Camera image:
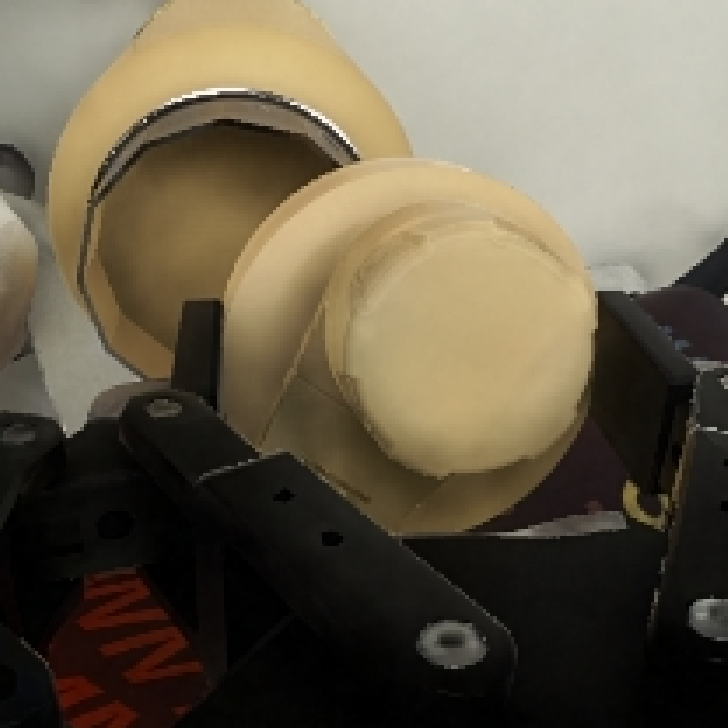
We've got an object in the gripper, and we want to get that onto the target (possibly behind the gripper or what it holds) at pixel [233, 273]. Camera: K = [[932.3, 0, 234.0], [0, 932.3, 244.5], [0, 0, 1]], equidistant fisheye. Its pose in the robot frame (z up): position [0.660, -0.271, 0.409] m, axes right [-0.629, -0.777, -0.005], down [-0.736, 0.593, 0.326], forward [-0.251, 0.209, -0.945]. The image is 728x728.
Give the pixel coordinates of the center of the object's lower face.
(397, 335)

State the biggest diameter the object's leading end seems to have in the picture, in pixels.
355

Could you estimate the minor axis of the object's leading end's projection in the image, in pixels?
330

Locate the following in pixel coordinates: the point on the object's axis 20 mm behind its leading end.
(418, 367)

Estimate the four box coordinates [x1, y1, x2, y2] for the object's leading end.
[219, 157, 564, 497]

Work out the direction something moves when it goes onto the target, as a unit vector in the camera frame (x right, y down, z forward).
[0.00, -0.33, 0.95]

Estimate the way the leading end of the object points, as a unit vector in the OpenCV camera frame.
[-0.02, -0.18, 0.98]

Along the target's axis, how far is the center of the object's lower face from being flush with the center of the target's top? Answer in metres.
0.011 m

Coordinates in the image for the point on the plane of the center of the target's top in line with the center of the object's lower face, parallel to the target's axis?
(389, 313)

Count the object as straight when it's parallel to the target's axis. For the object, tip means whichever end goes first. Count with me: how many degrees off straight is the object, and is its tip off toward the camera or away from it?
8 degrees, away from the camera.

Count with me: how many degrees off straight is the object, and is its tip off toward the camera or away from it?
8 degrees, away from the camera.

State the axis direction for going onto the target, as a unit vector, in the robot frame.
[0.00, 0.00, -1.00]

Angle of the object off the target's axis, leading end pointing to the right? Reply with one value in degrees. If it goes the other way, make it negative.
-3

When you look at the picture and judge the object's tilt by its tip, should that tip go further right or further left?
The tip should go further right.

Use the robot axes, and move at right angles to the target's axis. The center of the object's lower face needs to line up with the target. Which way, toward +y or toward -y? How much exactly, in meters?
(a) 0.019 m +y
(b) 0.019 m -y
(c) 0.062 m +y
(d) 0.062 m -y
a

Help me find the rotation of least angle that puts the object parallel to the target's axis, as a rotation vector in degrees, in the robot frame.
[-6, -6, 0]

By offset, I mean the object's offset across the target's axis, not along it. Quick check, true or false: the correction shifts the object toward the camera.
True

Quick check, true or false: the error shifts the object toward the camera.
False

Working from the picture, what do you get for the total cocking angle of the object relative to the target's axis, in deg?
9
